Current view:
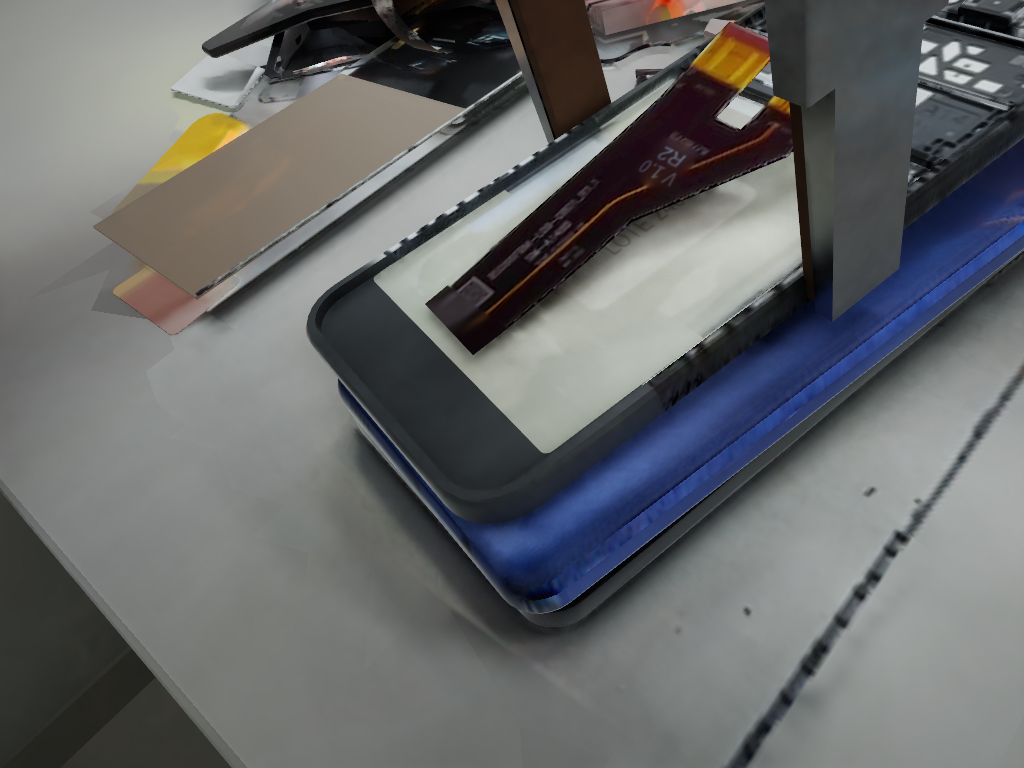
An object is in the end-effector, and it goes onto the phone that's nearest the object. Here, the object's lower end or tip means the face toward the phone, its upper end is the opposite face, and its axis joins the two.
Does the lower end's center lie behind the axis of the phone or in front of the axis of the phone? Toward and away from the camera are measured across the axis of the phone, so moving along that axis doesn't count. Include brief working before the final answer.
Lower end at (699, 201), phone at (728, 247)
Gap along the axis ≈ 6.9 mm
Pushed straight on, it lands at (701, 228)
Its miss has a component of 21.8 px away from the viewer
Scale that way ≈ 2.9 px/mm
Offset = 21.8 / 2.9 = 7.5 mm
Final answer: behind
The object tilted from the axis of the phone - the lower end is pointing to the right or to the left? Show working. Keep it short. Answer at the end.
Lower end at (699, 201)
20 mm back along its center line: (687, 119)
If it were straight, that would be at (692, 115)
The difference has a component of 5.1 px to the left
At about 5.35 px/mm, that's 5.1 / 5.35 = 1.0 mm
Its upper end leans asin(1.0 / 20) = 3° that way, so its lower end points to the right
Final answer: right
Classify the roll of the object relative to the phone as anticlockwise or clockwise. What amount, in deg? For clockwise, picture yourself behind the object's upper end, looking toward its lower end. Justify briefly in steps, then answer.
Across its lower end, its midline runs from (377, 428) to (966, 12)
Matched to the phone, that would run from (382, 435) to (957, 10)
So it's rolled about 2° clockwise
Final answer: 2° clockwise
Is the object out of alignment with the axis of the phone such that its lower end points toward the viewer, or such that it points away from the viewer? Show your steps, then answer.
If it were straight, the object would be seen about 55° from end-on
It's seen about 52° from end-on
Its upper end leans 55 - 52 = 3° toward the viewer, so its lower end points away from the viewer
Final answer: away
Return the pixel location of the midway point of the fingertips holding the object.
(696, 197)
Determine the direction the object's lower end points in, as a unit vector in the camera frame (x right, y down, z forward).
[0.28, 0.63, 0.72]
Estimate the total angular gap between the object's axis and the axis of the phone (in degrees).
4
